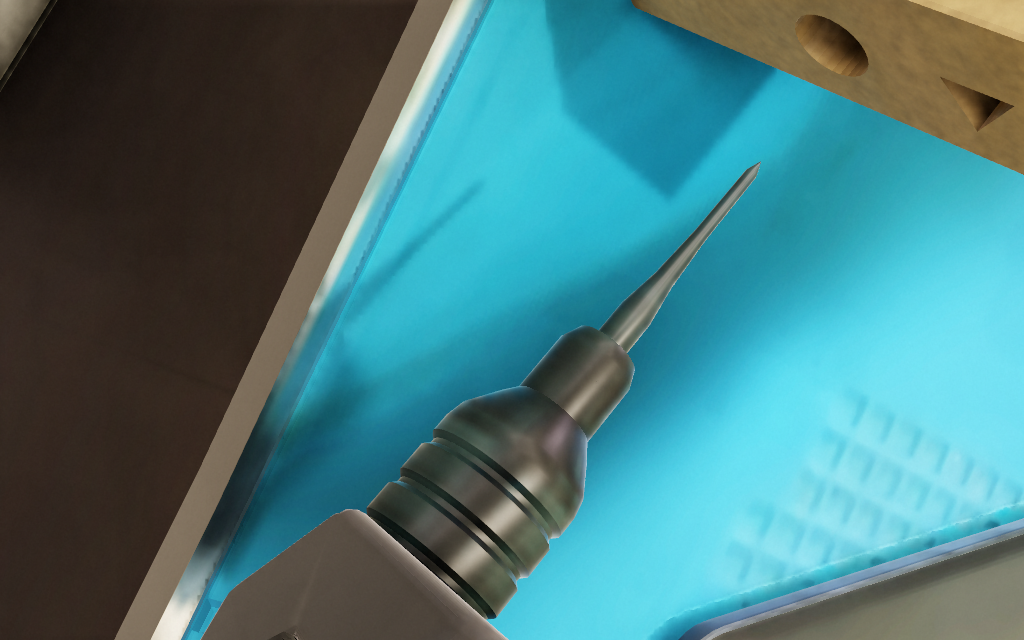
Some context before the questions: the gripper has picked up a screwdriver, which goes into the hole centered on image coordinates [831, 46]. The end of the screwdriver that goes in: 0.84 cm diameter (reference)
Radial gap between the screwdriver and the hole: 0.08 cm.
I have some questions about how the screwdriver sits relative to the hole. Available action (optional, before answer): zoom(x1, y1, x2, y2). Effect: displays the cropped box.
zoom(424, 0, 1024, 600)
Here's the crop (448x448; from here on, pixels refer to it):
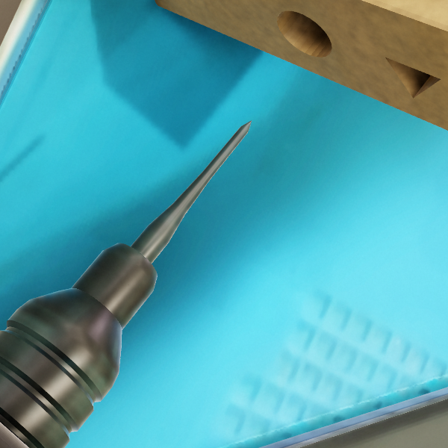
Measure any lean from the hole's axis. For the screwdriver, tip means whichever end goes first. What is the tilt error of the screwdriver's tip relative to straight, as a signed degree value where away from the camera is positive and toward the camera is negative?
+10°
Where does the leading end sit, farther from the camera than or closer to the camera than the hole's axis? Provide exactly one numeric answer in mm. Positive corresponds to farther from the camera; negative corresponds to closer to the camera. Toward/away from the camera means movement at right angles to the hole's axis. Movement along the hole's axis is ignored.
-9.2
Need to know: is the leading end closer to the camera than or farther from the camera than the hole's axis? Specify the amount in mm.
9.2 mm closer
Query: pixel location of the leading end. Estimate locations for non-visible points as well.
(251, 120)
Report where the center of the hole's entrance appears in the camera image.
(304, 34)
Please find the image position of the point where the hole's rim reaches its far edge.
(294, 46)
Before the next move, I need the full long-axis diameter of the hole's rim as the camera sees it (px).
64
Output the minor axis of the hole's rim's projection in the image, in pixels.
32
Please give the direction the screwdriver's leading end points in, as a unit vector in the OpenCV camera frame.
[0.62, -0.72, 0.31]
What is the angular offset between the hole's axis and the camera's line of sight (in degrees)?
62
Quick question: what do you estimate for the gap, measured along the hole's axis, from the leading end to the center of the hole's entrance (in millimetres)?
19.8
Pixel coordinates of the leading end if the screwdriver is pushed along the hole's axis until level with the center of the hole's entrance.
(334, 17)
